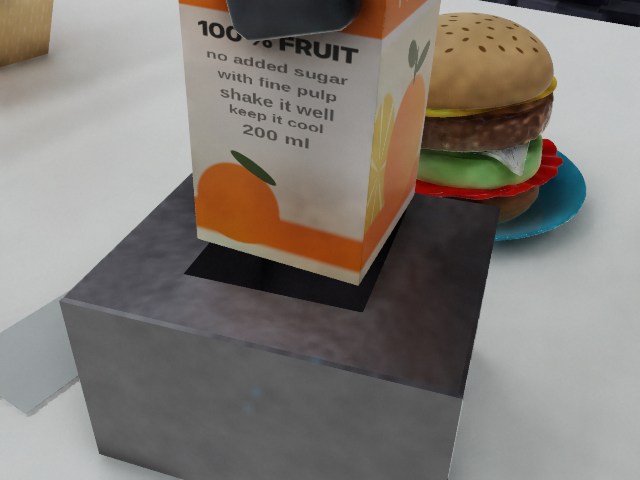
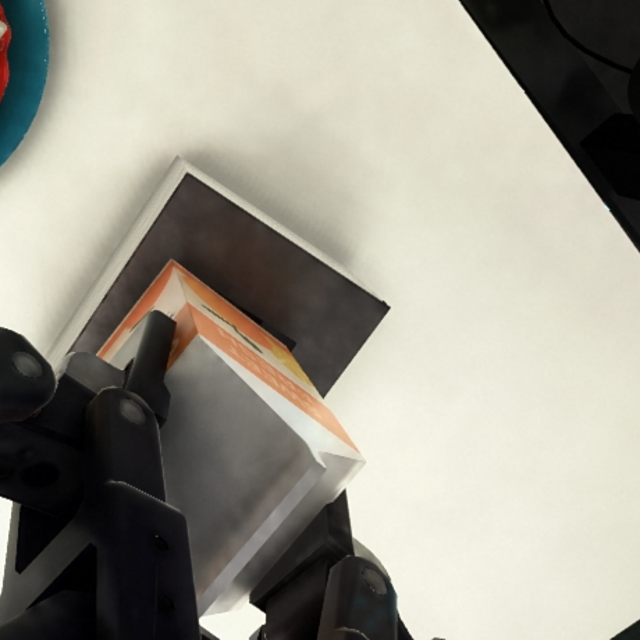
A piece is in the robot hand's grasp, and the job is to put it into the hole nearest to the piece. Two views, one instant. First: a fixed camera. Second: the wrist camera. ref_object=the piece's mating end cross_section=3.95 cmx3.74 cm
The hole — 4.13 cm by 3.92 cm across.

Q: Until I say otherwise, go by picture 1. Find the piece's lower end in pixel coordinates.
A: [312, 215]

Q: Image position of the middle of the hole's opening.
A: [303, 239]

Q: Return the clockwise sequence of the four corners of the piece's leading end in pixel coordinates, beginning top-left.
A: [196, 238], [276, 161], [414, 195], [359, 286]

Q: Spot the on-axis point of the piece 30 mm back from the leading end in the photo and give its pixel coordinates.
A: [319, 90]

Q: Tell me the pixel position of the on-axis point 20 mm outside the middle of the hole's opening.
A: [303, 161]

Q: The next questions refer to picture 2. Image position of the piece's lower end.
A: [186, 357]

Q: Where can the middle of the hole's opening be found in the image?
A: [194, 361]

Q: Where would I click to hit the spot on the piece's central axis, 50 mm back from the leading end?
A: [207, 423]

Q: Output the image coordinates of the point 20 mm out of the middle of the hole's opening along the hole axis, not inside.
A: [200, 387]

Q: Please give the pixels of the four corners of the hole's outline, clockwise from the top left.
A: [171, 261], [298, 343], [216, 455], [91, 380]

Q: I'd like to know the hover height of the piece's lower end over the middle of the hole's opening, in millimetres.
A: 4.5 mm

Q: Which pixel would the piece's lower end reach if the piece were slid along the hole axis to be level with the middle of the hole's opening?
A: [185, 352]

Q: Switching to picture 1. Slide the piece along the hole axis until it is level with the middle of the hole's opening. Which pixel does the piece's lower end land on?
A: [312, 232]

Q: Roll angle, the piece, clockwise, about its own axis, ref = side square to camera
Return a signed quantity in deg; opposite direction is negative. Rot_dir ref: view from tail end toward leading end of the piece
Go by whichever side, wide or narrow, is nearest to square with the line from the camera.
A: 22

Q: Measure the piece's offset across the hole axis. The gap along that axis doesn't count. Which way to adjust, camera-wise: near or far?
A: Near.

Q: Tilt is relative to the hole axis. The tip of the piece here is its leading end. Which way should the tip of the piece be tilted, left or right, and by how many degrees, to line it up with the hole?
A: Right, 2 degrees

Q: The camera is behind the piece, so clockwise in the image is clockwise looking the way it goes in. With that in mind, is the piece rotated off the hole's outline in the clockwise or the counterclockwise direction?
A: It's rotated off in the clockwise direction.

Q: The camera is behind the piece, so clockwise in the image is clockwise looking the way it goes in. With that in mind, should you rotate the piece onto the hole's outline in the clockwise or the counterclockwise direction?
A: Rotate it in the counterclockwise direction.

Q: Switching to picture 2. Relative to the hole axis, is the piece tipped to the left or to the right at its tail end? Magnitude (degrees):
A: right, 2°
